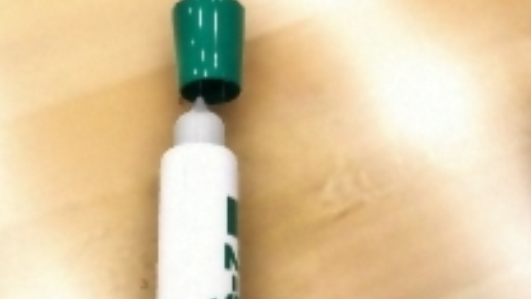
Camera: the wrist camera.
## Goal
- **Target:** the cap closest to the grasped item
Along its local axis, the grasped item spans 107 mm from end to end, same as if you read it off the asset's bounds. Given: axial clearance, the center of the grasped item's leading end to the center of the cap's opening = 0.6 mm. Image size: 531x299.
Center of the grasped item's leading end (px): (199,97)
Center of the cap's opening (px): (210,92)
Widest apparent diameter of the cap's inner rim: 58 px
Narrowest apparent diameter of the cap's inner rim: 25 px
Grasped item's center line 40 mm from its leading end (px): (198,261)
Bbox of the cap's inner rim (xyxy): [181, 78, 239, 104]
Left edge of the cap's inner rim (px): (181,92)
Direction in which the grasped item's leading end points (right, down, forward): [-0.03, -0.92, 0.40]
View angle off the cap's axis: 64.1 degrees
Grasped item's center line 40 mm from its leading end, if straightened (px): (203,261)
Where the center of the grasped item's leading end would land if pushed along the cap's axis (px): (199,95)
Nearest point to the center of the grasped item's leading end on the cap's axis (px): (210,94)
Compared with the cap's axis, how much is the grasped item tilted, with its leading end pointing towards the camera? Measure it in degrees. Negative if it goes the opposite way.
-0.7
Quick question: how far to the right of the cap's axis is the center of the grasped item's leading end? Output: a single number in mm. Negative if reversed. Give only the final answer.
-2.6
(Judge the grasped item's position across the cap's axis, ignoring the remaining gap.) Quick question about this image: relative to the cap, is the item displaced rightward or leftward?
It's displaced leftward.
